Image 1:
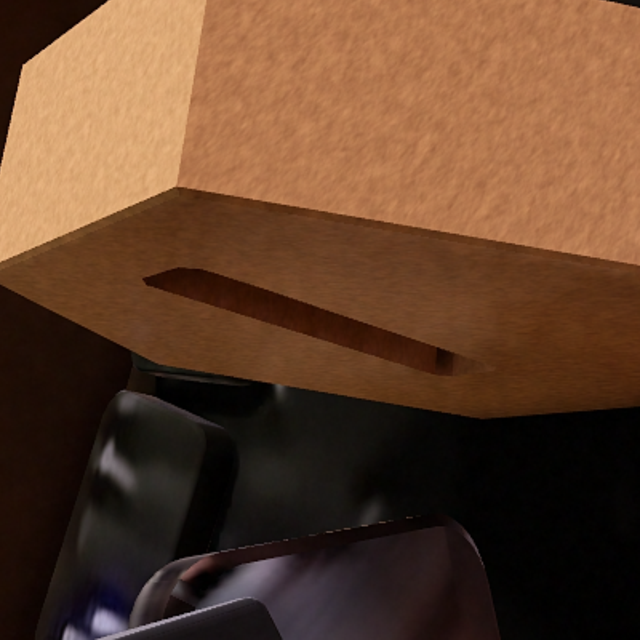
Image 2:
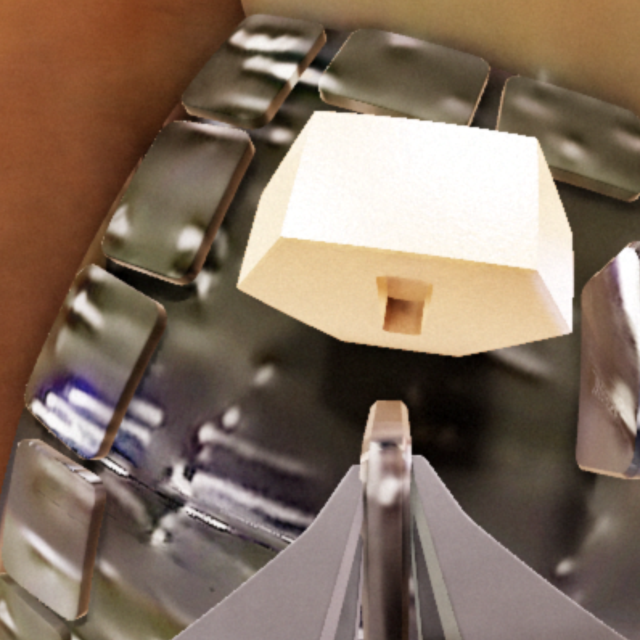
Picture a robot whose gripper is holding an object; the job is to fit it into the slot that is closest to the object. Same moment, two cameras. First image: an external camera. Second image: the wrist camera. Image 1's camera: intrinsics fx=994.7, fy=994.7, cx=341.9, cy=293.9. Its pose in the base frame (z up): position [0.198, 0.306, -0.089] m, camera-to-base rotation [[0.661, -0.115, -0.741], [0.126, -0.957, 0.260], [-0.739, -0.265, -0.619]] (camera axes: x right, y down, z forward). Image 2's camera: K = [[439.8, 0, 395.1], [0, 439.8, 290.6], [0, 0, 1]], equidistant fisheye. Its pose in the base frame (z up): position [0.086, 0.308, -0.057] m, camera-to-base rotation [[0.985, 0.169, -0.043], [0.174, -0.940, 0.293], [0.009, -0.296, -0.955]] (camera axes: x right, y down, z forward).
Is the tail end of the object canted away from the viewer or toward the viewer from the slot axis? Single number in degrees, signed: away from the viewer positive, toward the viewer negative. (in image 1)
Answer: 3
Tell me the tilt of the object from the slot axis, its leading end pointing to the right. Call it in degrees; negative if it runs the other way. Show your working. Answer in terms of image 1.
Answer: Leading end at (315, 533)
10 mm back along its center line: (327, 604)
If it were straight, that would be at (308, 605)
The difference has a component of 19.4 px to the right
At about 7.03 px/mm, that's 19.4 / 7.03 = 2.8 mm
Its tail end leans asin(2.8 / 10) = 16° that way, so its leading end points to the left
So: -16
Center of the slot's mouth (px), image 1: (336, 329)
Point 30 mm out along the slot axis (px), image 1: (315, 529)
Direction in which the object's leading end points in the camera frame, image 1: [-0.18, -0.96, 0.22]
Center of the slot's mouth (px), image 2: (403, 312)
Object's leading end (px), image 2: (388, 414)
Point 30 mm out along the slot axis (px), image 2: (389, 412)
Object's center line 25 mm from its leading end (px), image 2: (388, 493)
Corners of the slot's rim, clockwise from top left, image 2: (375, 274), (436, 282), (420, 336), (382, 331)
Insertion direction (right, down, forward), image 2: [0.14, -0.95, 0.29]
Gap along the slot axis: 30.5 mm
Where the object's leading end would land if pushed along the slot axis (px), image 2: (402, 312)
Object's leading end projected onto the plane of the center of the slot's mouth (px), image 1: (337, 330)
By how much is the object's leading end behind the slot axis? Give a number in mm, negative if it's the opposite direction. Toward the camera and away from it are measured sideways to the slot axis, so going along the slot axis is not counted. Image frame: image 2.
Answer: 0.4
